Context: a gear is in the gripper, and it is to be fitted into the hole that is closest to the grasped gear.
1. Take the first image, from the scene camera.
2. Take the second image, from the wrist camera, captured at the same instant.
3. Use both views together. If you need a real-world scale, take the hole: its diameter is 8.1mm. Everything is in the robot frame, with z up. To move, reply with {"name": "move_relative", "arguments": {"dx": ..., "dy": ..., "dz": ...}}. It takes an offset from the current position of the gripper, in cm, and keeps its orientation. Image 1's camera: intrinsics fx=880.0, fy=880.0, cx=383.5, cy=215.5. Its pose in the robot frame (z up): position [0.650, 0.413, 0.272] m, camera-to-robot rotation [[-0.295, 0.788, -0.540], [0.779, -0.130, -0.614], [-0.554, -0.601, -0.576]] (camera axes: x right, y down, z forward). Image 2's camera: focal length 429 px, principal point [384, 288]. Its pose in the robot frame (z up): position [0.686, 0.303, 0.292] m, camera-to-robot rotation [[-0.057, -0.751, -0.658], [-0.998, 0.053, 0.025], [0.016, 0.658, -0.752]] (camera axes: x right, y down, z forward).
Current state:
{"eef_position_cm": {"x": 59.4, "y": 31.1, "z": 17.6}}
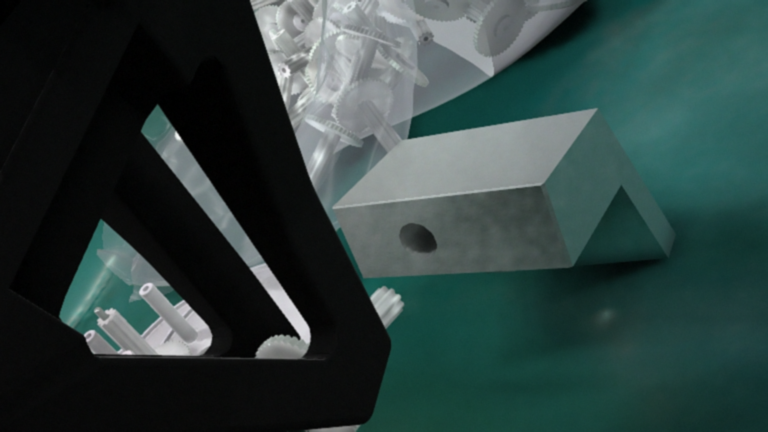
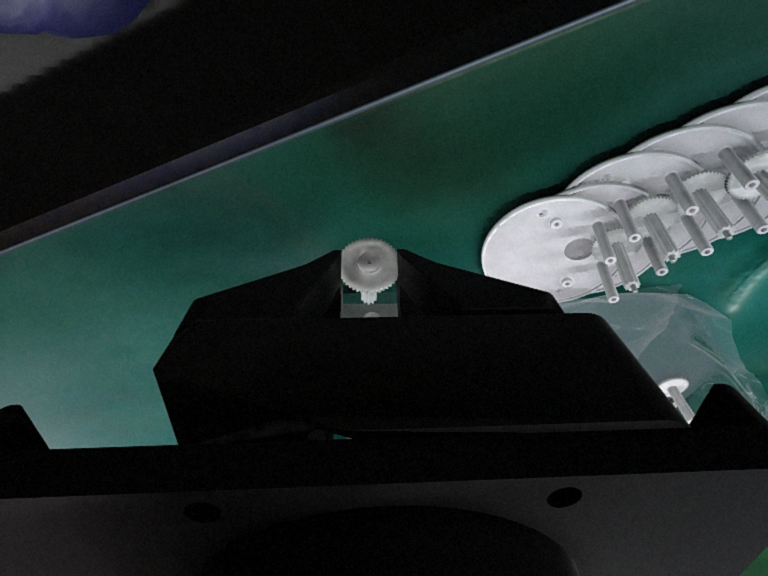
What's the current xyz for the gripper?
{"x": 59.4, "y": 31.1, "z": 17.6}
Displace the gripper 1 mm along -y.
{"name": "move_relative", "arguments": {"dx": 0.0, "dy": -0.1, "dz": 0.0}}
